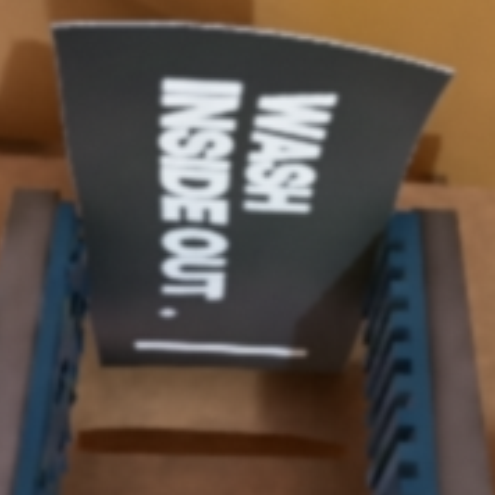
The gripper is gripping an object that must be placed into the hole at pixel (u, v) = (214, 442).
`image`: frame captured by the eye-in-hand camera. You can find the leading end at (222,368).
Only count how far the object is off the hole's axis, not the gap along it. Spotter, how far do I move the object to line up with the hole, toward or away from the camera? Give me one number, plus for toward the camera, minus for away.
+11 mm

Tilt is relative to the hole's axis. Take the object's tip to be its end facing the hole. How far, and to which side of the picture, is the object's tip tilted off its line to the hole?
4° to the right

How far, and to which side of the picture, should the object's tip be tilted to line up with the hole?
4° to the left

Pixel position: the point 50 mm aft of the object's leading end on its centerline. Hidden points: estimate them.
(235,220)

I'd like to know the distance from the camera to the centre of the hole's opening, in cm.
18.1 cm

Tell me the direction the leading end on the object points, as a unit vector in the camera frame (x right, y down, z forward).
[-0.07, 0.56, 0.83]

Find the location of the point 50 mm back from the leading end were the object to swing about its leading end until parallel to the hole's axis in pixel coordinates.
(260,225)

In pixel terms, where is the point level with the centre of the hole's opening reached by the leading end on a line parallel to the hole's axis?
(221,372)
